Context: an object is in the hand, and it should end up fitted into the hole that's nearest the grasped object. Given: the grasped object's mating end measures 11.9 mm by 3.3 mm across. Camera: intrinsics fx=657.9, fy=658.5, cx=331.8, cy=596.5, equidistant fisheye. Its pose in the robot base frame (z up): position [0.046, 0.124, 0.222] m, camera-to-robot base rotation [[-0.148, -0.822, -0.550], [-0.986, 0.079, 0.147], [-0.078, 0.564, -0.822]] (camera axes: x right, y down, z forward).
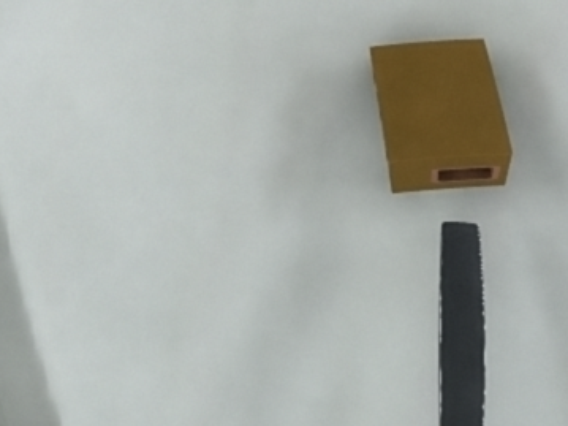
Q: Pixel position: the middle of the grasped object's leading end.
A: x=459, y=224
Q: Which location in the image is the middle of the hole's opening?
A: x=465, y=174
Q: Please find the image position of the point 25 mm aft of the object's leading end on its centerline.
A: x=461, y=308
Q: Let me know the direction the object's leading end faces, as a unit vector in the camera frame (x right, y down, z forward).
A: [0.02, -0.99, -0.11]
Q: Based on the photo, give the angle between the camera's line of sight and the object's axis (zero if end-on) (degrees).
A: 63
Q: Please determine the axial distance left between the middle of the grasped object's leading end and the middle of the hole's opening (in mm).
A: 14.1
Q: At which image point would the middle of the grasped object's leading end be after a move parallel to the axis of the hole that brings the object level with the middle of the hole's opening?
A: x=452, y=181
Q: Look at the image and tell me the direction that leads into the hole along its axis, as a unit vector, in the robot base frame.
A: [0.88, 0.00, -0.47]
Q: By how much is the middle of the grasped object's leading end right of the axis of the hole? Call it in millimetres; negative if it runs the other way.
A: -3.8
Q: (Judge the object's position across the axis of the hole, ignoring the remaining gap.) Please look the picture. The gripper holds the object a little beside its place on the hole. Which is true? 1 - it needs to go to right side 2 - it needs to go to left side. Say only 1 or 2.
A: 1
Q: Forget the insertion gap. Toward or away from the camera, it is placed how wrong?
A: Too far away from the camera
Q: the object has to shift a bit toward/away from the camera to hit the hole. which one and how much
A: toward, 3.0 mm
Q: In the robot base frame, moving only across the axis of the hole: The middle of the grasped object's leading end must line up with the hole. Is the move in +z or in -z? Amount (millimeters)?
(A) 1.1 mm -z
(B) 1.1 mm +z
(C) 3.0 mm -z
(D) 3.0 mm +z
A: D
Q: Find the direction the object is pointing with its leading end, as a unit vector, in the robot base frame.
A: [0.87, -0.12, -0.48]
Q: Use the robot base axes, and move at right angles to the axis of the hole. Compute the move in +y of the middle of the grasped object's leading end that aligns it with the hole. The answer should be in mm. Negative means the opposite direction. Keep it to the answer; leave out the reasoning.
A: -3.5
